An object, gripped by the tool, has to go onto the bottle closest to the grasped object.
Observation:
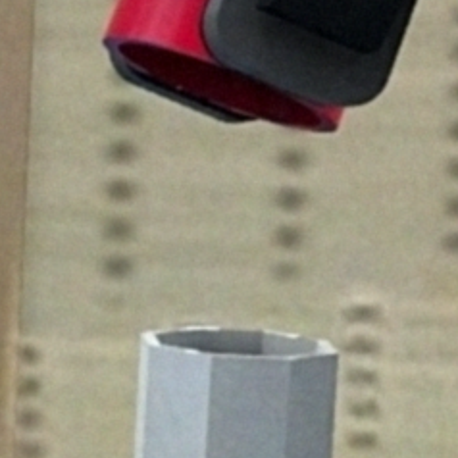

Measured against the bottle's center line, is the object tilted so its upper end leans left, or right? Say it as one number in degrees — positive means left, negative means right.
-17
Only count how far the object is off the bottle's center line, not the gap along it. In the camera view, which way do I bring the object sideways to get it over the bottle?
To the right
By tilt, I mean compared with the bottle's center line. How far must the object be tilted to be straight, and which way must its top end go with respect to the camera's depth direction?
15 degrees, top end toward the camera
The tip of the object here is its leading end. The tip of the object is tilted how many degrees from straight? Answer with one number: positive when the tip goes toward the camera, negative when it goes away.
+15°
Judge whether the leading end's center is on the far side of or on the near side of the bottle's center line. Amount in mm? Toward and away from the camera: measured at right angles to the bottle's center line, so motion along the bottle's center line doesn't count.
Near side, 3.7 mm
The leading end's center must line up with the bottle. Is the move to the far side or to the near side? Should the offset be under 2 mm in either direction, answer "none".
Far side
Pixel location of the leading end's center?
(219, 85)
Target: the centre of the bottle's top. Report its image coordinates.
(239, 342)
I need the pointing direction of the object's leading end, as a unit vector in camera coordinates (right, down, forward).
[-0.35, 0.93, -0.12]
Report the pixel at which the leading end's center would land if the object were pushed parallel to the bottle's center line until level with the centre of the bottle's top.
(203, 345)
